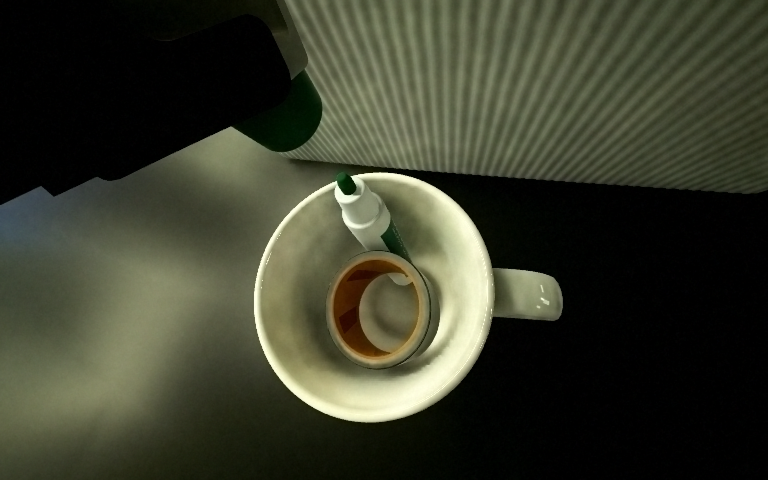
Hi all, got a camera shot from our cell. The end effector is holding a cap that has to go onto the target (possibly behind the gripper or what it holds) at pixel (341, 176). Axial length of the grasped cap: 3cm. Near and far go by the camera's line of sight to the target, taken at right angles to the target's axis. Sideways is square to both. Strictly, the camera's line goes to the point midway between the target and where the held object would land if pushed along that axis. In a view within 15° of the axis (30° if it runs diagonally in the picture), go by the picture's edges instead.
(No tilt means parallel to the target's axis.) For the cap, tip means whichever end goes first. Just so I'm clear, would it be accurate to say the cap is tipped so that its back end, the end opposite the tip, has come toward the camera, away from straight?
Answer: Yes
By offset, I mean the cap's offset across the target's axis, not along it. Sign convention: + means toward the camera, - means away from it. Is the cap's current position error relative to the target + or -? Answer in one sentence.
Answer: The error is -.
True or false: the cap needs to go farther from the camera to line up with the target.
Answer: False
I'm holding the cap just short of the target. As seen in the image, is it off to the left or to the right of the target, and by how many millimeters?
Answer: To the left, 1.7 mm
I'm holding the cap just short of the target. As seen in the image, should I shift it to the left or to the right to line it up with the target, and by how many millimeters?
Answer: To the right, 1.7 mm
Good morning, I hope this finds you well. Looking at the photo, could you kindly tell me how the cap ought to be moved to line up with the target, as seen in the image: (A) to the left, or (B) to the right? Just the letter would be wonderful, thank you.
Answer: B
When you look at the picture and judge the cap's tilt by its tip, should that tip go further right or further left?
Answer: The tip should go further left.
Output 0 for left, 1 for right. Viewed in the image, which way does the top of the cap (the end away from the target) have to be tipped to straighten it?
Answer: 1
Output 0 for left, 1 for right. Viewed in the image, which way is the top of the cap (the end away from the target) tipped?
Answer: 0
